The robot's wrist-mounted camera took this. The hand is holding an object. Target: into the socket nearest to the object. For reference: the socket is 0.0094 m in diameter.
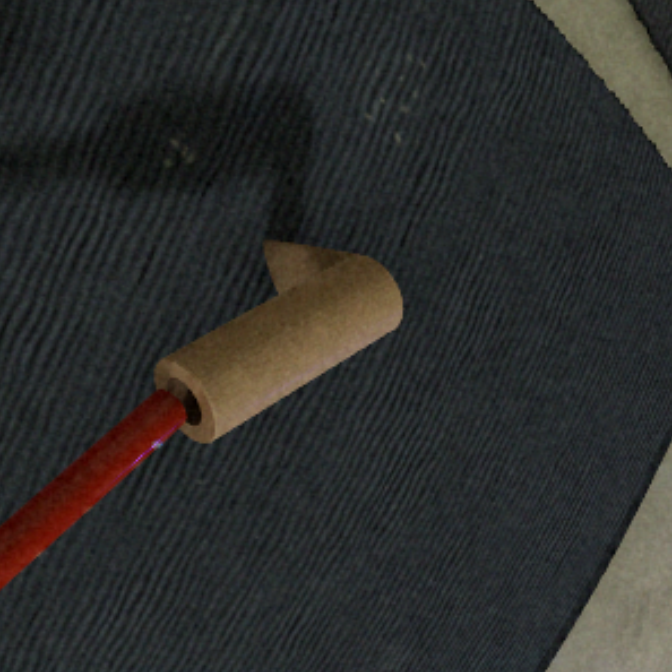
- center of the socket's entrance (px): (183, 402)
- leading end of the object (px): (170, 406)
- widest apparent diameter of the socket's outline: 55 px
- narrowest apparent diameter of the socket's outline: 24 px
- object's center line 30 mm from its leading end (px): (48, 514)
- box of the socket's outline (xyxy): [166, 377, 201, 426]
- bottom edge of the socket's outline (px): (198, 425)
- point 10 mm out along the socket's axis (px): (138, 429)
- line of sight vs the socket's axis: 63°
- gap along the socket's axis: 2.6 mm
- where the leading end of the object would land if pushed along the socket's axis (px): (181, 400)
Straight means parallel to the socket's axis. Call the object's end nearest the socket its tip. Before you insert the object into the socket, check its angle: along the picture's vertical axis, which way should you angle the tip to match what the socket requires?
Down
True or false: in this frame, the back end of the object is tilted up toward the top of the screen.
False
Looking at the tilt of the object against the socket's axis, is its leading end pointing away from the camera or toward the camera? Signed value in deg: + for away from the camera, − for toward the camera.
7
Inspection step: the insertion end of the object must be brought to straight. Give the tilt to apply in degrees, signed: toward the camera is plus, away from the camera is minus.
7°
